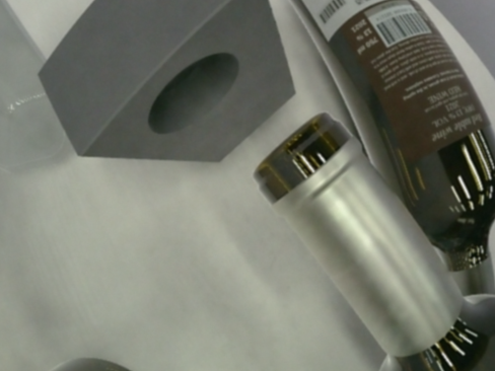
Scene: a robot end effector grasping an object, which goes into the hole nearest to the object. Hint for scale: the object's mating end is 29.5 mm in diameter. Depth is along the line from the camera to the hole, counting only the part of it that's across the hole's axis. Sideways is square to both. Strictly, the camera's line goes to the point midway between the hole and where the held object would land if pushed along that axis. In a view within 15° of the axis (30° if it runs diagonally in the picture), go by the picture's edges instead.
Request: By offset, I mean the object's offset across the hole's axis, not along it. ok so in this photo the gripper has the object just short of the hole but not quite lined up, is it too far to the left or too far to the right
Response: too far to the right
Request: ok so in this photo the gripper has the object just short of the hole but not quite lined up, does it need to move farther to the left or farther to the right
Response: farther to the left
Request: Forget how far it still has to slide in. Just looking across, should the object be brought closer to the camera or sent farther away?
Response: closer
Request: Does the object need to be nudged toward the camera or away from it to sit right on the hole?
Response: Toward it
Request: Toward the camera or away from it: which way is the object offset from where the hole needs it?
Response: Away
